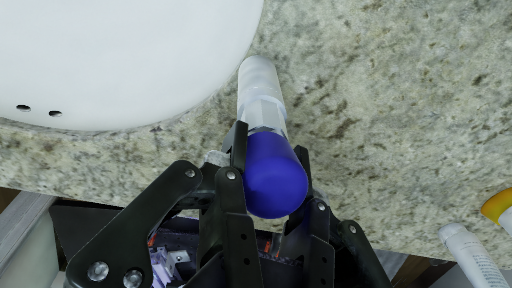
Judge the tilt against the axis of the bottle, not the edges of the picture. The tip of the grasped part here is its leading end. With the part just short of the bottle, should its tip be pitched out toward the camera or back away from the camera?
Out toward the camera
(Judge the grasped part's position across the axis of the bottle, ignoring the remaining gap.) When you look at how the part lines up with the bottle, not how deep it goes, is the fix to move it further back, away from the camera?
No
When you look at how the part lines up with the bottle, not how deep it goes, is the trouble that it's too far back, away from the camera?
Yes
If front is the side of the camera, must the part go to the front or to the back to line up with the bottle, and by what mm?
To the front, 2 mm.
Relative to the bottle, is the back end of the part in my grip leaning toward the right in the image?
Yes
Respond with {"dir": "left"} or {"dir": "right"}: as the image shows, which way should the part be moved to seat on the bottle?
{"dir": "right"}
